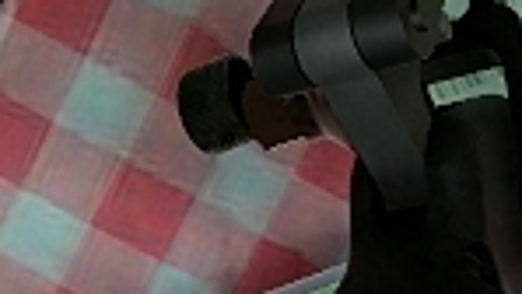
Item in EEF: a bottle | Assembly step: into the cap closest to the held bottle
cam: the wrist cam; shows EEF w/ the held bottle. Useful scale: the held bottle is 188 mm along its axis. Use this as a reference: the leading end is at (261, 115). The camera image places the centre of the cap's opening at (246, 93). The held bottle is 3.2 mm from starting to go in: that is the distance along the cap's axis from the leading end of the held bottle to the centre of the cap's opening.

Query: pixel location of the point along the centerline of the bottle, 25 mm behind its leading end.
(332, 87)
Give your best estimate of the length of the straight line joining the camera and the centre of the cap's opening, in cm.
22.8 cm
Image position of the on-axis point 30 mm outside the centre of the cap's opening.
(330, 57)
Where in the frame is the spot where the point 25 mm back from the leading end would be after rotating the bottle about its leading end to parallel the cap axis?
(332, 84)
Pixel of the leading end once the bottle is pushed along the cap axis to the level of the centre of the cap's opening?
(252, 119)
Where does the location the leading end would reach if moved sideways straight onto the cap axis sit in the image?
(255, 89)
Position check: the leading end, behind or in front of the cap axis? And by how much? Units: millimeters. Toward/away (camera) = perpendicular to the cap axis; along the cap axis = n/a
Can't tell exactly from this view: somewhere between 10.0 mm in front and 2.0 mm behind. I'd look again from closer, or from another side.
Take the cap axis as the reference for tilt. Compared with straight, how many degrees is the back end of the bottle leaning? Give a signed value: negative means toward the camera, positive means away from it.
-4°
